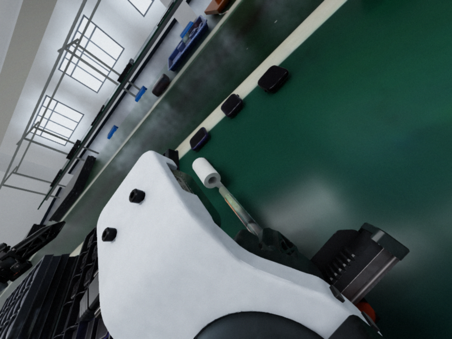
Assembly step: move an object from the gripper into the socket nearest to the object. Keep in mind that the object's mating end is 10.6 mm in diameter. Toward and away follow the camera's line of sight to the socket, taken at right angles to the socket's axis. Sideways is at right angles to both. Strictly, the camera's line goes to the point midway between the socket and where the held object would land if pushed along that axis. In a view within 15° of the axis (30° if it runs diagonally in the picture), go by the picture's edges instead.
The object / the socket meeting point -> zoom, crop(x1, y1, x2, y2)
crop(180, 150, 280, 250)
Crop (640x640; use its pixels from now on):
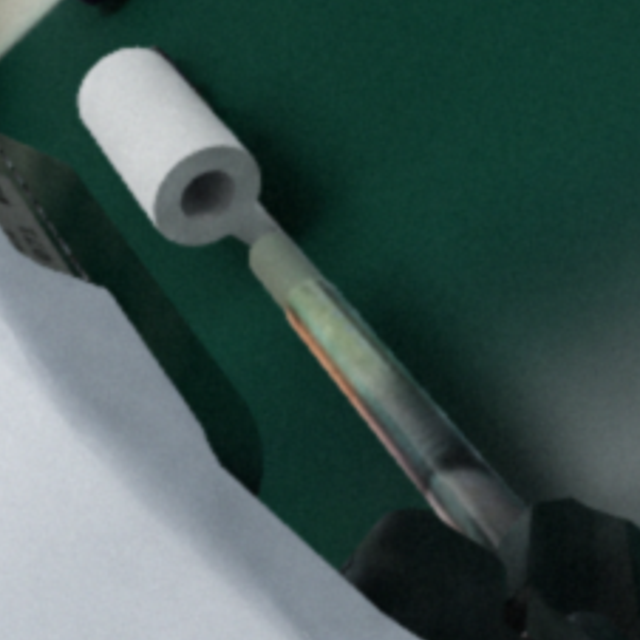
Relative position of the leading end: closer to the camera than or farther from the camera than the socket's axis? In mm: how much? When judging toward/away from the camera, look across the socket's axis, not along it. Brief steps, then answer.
Leading end at (268, 250), socket at (208, 196)
Gap along the axis ≈ 19.7 mm
Pushed straight in, it lands at (226, 199)
Its miss has a component of 14.0 px farther from the camera
Scale that way ≈ 3.54 px/mm
Offset = 14.0 / 3.54 = 4.0 mm
Answer: 4.0 mm farther
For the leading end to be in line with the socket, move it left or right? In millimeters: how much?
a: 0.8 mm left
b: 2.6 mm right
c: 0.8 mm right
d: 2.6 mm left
d
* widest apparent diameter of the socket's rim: 61 px
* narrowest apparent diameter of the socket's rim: 45 px
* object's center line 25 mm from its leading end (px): (329, 326)
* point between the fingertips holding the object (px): (554, 587)
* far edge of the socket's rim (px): (222, 213)
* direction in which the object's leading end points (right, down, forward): [-0.47, -0.47, 0.75]
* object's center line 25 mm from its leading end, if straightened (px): (329, 326)
